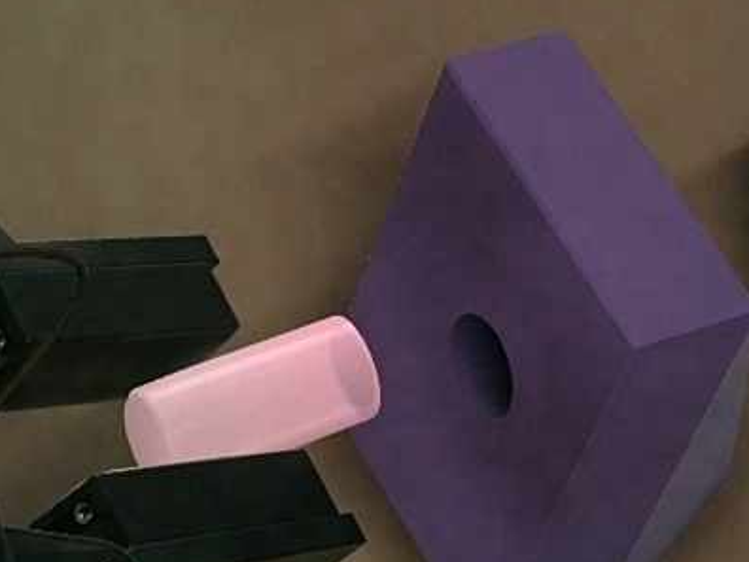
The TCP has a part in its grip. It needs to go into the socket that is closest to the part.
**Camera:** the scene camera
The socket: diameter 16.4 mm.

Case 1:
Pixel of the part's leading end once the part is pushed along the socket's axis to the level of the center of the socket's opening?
(497, 323)
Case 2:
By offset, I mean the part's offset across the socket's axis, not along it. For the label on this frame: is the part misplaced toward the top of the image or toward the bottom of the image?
Top
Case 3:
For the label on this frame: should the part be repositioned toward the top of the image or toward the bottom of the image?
Bottom
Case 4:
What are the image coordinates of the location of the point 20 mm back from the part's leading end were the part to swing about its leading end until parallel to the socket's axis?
(229, 404)
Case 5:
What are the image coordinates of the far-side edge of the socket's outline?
(455, 374)
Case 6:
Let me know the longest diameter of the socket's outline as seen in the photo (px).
111
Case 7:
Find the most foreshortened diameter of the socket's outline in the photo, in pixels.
55
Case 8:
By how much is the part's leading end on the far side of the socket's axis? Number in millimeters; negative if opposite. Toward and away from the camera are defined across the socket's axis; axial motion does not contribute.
-8
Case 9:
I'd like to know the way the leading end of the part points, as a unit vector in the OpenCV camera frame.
[0.85, -0.30, 0.43]
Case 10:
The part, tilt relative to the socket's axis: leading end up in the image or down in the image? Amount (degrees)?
3° up
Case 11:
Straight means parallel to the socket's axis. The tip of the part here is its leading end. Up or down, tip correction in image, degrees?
Down 3°
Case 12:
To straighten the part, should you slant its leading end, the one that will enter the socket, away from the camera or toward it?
away
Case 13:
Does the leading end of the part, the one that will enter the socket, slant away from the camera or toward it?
toward
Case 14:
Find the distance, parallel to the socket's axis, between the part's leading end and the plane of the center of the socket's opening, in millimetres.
25 mm
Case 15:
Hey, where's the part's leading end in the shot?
(352, 367)
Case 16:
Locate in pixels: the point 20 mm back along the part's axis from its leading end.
(228, 413)
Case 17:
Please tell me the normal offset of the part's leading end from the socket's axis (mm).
10
